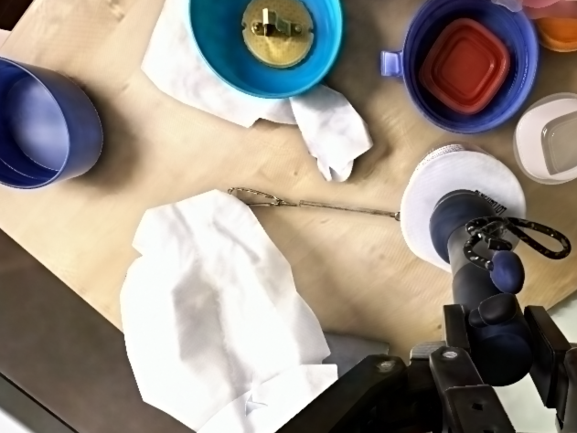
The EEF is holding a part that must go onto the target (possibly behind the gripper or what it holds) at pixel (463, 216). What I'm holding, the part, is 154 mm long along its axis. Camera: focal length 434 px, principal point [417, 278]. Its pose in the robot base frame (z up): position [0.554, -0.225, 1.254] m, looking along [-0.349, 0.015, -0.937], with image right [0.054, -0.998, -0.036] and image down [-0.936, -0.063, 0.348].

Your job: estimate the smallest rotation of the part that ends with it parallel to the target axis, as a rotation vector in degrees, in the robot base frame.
[-2, 6, 0]
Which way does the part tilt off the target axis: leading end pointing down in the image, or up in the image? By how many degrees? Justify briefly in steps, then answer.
Leading end at [461, 217]
50 mm back along its center line: [469, 246]
If it were straight, that would be at [466, 237]
The difference has a component of 9.3 px down in the image
At about 1.74 px/mm, that's 9.3 / 1.74 = 5.3 mm
Its tail end leans asin(5.3 / 50) = 6° that way, so its leading end points up in the image
Answer: up, 6°
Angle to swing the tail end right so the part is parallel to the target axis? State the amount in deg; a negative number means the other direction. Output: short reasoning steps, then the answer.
Leading end at [461, 217]
50 mm back along its center line: [469, 246]
If it were straight, that would be at [466, 237]
The difference has a component of 3.1 px right
At about 1.81 px/mm, that's 3.1 / 1.81 = 1.7 mm
Its tail end leans asin(1.7 / 50) = 2° that way, so its leading end points left
Answer: -2
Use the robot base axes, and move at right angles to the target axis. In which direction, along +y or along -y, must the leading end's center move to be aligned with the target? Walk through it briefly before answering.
Move right ≈ 1.7 mm, along [0.05, -1.00, 0.00]
Move down in the image ≈ 0.6 mm, along [-1.00, -0.05, 0.00]
y: 1.7 × -1.0 + 0.6 × -0.05 = -1.7 mm
Answer: -y
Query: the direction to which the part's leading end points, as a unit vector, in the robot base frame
[0.11, 0.04, -0.99]
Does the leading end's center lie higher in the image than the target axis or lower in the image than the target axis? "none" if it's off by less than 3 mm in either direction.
none
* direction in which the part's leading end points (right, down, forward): [0.00, -0.45, 0.89]
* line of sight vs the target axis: 13°
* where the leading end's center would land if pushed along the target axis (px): [460, 215]
